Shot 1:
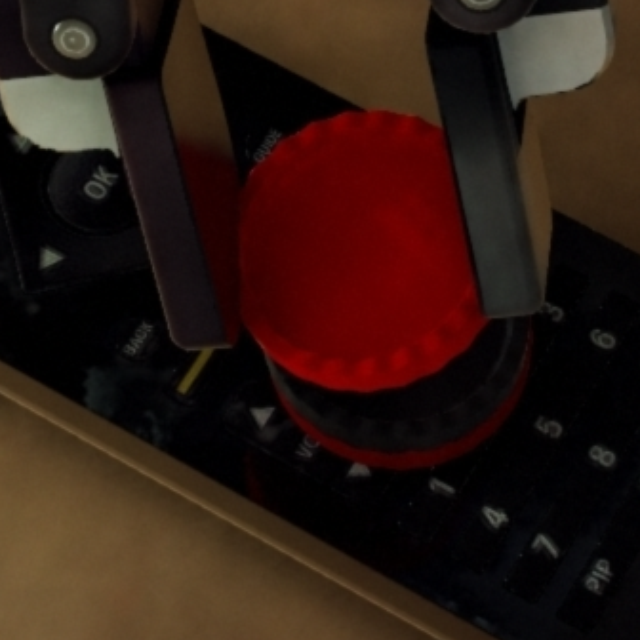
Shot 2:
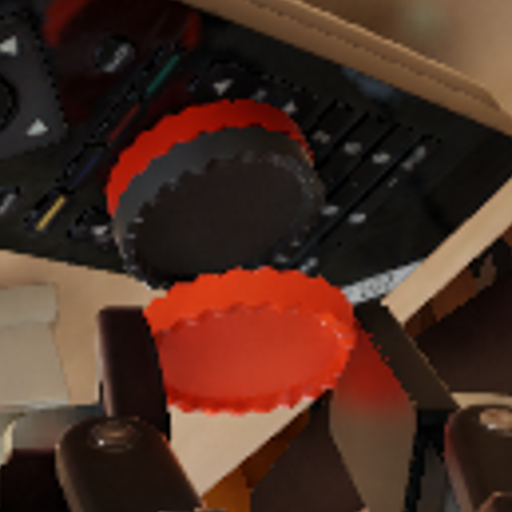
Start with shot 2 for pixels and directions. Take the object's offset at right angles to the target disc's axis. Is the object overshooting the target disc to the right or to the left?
left
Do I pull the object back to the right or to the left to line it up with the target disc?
right
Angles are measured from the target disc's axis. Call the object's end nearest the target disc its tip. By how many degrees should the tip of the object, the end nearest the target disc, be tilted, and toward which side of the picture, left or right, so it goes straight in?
13° to the left
